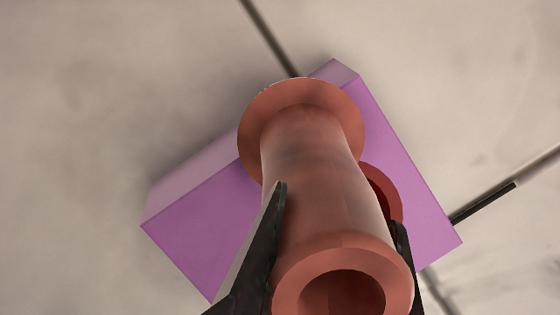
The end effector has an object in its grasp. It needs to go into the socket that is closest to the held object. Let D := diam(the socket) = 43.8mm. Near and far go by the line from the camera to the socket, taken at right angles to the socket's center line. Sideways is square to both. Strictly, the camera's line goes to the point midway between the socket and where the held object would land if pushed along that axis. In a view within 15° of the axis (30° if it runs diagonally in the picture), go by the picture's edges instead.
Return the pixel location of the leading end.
(300, 137)
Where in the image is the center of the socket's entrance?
(335, 224)
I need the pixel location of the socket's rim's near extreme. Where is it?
(310, 177)
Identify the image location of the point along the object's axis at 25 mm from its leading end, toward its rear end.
(307, 168)
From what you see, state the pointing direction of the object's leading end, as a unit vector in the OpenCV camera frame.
[-0.05, -0.40, 0.91]
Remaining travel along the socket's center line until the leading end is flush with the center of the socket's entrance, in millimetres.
8.2 mm
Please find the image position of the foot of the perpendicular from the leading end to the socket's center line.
(340, 234)
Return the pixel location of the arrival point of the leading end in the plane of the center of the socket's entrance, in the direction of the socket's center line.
(296, 130)
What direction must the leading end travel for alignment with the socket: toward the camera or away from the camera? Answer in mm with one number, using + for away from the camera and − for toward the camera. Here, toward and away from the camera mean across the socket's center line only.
40.8
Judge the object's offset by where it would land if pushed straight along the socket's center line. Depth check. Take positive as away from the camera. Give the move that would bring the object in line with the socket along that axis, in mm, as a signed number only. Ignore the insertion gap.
+40.8
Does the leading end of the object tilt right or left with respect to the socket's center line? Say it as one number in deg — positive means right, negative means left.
6
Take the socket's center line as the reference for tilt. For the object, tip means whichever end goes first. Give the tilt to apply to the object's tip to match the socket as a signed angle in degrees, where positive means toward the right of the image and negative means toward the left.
-6°
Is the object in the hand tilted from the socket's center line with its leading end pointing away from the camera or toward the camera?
Toward
